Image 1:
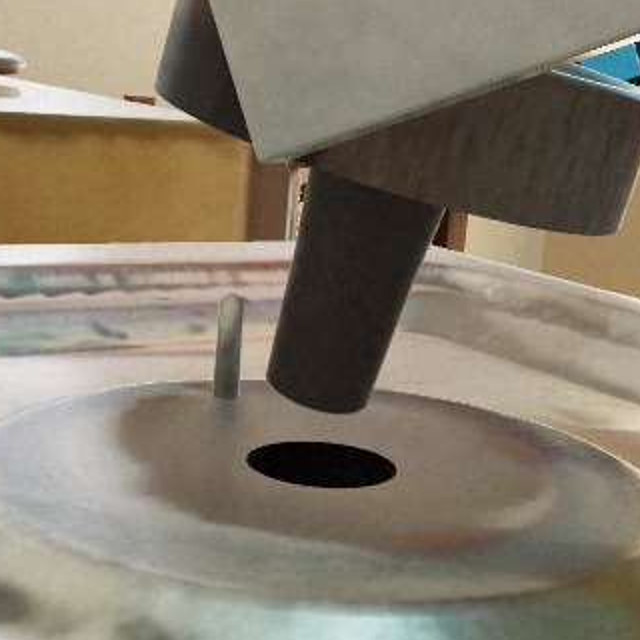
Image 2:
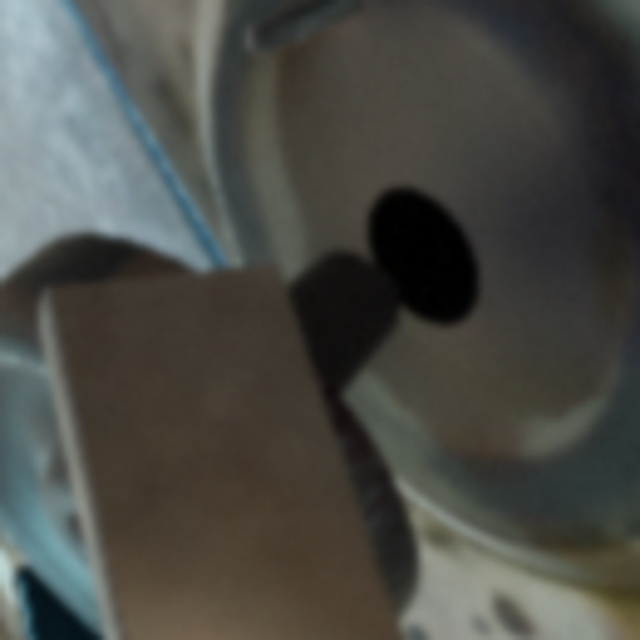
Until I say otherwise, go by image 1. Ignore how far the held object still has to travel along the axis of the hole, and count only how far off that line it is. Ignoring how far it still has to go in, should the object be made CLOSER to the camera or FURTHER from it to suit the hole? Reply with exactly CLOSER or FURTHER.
FURTHER

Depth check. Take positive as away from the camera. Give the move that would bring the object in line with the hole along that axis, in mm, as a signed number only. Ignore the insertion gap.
+1.4

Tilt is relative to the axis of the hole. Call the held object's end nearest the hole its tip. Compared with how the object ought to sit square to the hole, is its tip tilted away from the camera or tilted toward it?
Away from the camera

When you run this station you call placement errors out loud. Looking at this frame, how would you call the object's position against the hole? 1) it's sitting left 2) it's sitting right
1

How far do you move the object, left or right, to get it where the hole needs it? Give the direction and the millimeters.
1.8 mm right

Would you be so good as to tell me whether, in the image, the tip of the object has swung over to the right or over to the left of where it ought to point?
It has swung 12° over to the left.
